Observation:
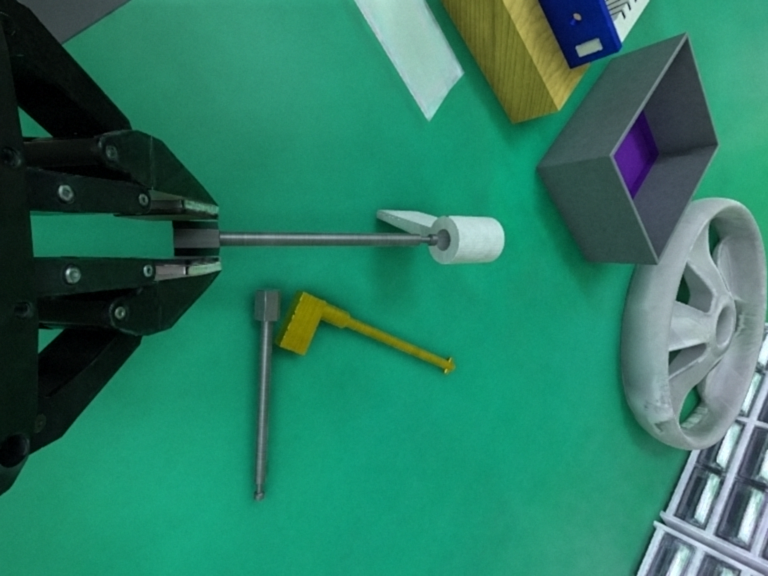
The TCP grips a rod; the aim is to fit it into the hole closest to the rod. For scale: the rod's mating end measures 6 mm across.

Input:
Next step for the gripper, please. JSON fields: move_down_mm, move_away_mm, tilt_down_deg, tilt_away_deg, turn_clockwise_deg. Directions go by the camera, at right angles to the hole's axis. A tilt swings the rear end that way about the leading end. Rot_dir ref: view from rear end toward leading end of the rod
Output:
{"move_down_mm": 0.0, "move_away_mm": 1.7, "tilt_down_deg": 0, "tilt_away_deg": -7, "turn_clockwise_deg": 0}
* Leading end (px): [435, 240]
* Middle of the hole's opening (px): [443, 240]
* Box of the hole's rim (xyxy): [435, 228, 450, 251]
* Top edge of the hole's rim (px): [443, 228]
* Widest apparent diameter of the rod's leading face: 12 px
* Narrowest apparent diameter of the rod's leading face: 7 px
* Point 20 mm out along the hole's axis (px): [411, 240]
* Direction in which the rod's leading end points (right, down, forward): [0.89, -0.05, 0.45]
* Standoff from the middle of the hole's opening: 6 mm
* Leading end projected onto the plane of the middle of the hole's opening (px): [445, 240]
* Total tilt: 7 deg
